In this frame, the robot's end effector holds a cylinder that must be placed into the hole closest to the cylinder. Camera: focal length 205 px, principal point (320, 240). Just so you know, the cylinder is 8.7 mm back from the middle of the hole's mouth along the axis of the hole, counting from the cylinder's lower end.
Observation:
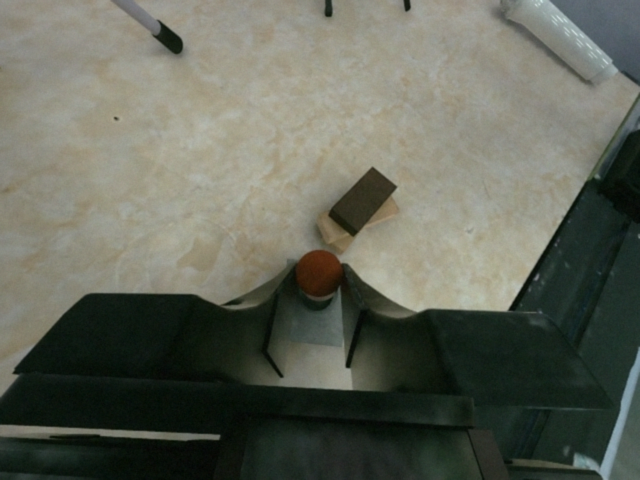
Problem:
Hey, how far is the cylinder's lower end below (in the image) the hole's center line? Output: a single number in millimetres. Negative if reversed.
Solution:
-7.0
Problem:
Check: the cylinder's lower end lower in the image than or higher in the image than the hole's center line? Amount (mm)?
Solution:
higher, 7.0 mm
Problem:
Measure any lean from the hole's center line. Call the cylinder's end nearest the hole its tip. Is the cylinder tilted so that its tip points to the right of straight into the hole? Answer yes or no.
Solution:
yes
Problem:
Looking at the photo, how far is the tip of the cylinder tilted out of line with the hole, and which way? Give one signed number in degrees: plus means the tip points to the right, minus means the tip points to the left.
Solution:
9°
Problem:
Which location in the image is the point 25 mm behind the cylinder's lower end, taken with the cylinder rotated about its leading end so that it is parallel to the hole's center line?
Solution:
(325, 276)
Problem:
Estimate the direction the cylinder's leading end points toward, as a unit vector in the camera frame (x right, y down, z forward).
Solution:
[0.01, 0.37, 0.93]
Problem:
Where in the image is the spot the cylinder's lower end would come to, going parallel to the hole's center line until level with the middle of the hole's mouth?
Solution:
(318, 281)
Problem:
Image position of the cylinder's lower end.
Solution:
(319, 280)
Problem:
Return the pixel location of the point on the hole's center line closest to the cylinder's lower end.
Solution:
(320, 290)
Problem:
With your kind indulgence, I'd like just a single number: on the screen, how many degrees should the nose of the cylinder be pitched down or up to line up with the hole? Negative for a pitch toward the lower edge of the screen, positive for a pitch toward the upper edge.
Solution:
+4°
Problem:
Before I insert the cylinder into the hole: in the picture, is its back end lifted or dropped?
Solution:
Lifted
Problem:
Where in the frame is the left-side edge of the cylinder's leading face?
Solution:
(300, 280)
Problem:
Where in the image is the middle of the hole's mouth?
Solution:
(319, 291)
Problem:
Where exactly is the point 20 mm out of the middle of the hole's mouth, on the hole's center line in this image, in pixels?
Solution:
(323, 289)
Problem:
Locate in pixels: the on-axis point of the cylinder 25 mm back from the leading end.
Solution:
(319, 273)
